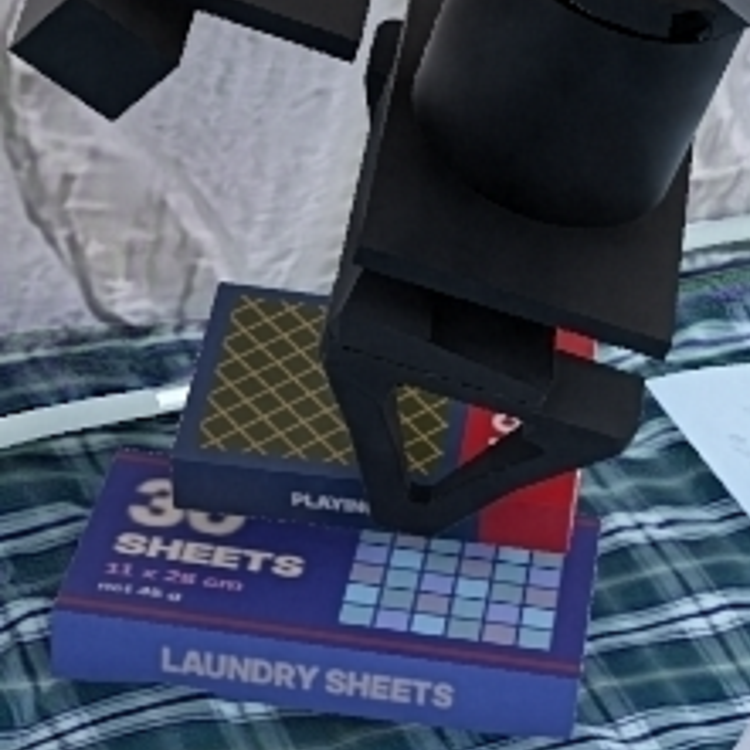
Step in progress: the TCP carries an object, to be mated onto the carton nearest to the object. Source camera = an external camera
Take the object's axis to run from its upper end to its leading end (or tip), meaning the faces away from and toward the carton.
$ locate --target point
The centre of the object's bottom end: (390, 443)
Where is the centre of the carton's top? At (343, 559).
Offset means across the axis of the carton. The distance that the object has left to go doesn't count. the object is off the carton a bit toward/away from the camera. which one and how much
away, 31.8 mm
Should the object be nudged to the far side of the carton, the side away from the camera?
No
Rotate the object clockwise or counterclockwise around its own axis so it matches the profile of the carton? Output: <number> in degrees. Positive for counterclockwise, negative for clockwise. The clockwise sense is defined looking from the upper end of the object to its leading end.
0
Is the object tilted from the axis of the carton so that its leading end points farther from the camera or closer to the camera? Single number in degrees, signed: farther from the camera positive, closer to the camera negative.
13
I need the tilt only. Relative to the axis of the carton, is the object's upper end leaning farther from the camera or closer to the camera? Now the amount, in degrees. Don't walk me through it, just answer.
closer, 13°
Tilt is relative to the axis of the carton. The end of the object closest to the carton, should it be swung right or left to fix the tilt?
It should be swung left.
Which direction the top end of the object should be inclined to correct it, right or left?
It should be inclined to the right.
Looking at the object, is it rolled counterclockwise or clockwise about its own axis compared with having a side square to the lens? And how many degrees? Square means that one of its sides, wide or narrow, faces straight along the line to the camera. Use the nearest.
clockwise, 7°
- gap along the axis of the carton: 12.5 mm
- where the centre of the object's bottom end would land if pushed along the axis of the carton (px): (386, 485)
